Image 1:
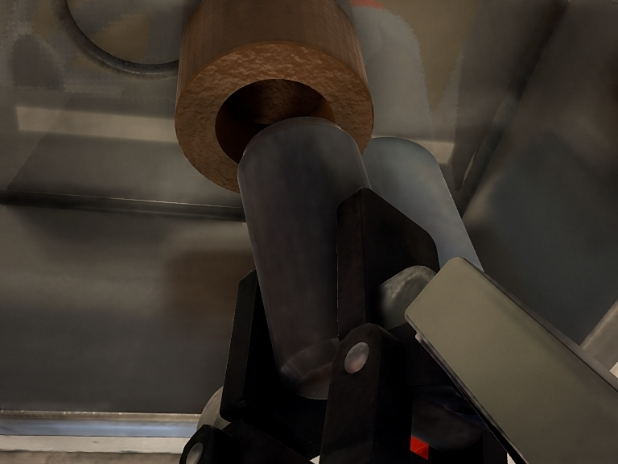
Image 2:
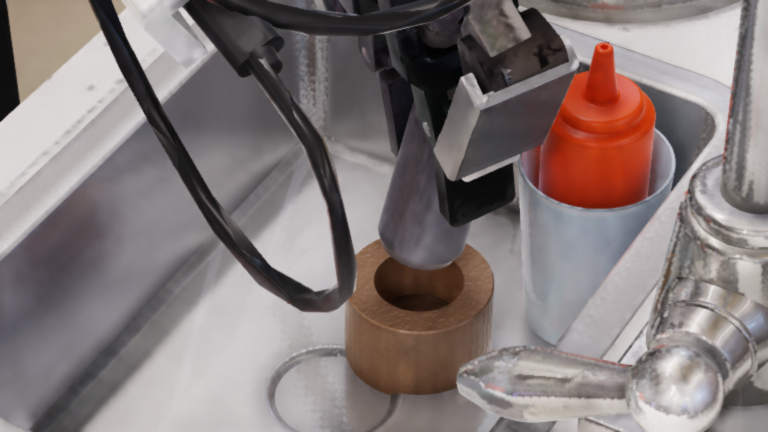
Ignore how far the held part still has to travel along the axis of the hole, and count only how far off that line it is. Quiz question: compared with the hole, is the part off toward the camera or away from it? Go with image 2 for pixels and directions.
Away from it
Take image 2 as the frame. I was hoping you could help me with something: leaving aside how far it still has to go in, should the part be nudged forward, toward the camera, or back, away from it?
forward
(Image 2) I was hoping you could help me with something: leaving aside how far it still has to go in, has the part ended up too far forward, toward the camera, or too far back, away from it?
back
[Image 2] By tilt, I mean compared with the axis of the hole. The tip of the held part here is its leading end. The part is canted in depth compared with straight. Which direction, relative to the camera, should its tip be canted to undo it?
Away from the camera
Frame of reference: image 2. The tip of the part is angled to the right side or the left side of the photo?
It is angled to the left side.
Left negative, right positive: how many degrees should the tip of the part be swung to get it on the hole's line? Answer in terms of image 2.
13°
